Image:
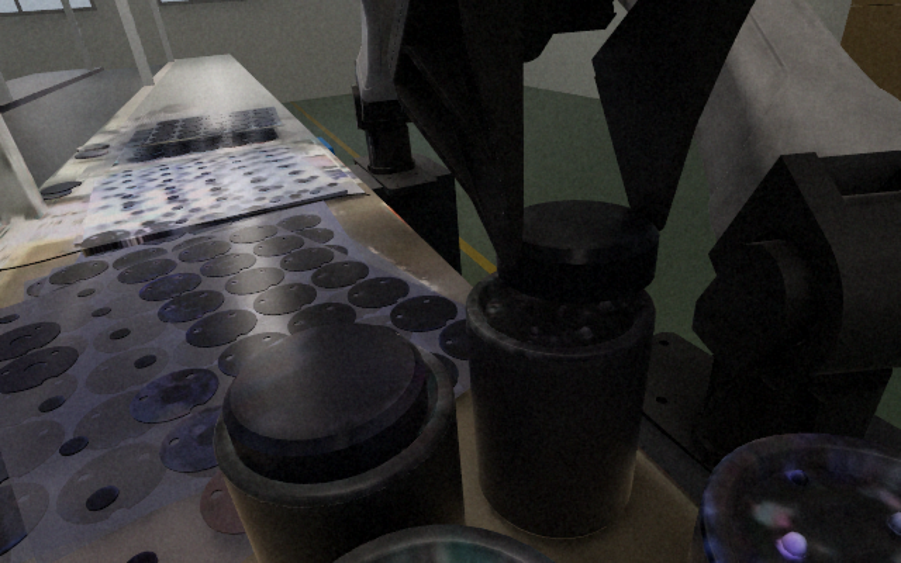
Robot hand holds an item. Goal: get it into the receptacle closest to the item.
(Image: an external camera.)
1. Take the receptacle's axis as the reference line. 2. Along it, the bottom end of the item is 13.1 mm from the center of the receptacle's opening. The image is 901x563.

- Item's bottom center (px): (573, 265)
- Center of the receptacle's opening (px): (557, 299)
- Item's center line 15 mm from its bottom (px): (574, 228)
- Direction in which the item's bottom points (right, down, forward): [0.07, 0.89, 0.45]
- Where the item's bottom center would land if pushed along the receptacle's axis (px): (571, 295)
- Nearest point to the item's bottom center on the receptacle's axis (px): (558, 269)
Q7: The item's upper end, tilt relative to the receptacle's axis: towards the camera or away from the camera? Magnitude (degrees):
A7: Away, 1.7 deg
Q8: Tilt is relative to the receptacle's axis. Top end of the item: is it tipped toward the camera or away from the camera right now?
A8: away
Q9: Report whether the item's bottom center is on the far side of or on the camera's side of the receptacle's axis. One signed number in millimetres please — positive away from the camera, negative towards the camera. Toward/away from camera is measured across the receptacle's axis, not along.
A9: +3.4
